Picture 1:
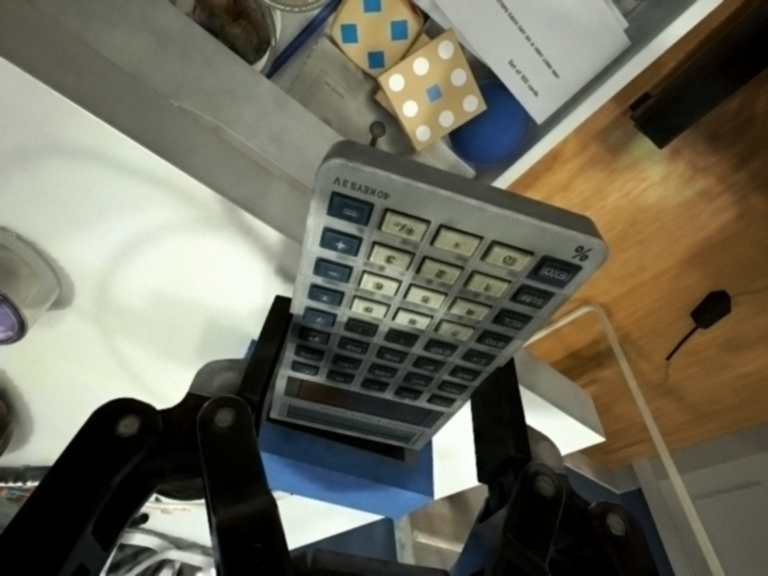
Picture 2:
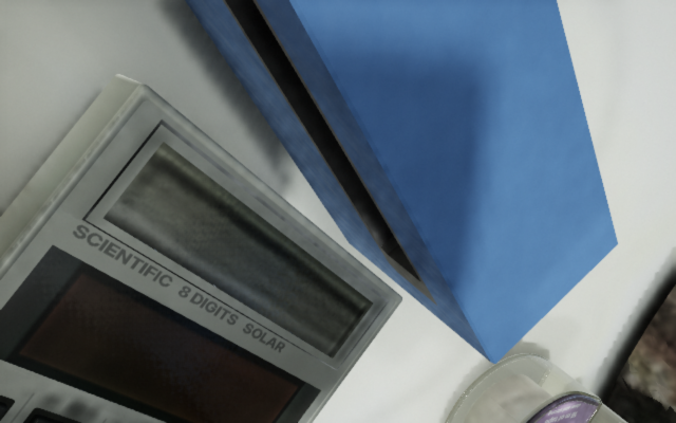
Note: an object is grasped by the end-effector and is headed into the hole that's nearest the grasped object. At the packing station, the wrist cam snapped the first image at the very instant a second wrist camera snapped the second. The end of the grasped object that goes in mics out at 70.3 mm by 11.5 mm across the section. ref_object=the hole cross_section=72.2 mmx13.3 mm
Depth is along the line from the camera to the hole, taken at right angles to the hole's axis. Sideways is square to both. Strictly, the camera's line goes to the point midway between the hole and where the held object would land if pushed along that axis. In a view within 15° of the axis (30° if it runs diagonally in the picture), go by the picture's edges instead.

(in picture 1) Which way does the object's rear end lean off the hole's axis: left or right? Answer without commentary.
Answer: Left

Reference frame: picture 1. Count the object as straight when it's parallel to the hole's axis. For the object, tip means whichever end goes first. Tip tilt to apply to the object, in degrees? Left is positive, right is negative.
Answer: +7°

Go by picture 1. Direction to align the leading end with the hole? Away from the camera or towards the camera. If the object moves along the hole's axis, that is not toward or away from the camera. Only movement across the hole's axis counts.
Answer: Away

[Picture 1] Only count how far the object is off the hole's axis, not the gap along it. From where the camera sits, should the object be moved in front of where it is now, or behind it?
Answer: behind

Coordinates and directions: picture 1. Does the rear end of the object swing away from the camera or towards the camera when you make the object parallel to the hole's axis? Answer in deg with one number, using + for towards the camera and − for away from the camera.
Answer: -10

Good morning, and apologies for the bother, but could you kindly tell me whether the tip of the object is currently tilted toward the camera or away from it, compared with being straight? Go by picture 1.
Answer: Away

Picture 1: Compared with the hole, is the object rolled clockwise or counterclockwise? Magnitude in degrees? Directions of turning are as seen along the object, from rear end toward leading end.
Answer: 1 deg clockwise
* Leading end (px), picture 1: [348, 423]
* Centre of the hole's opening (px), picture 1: [340, 429]
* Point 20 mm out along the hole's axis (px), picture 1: [358, 411]
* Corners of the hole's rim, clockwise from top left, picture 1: [272, 395], [404, 436], [404, 461], [265, 421]
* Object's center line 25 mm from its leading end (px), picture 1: [361, 399]
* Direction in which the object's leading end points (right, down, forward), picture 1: [-0.28, 0.63, 0.72]
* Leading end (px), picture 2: [285, 202]
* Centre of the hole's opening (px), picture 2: [328, 147]
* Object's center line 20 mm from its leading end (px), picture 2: [212, 297]
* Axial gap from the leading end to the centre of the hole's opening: 12.2 mm
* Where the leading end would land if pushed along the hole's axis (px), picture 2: [338, 155]
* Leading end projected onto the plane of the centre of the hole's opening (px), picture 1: [338, 433]

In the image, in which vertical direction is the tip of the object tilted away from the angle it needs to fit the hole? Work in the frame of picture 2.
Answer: Up
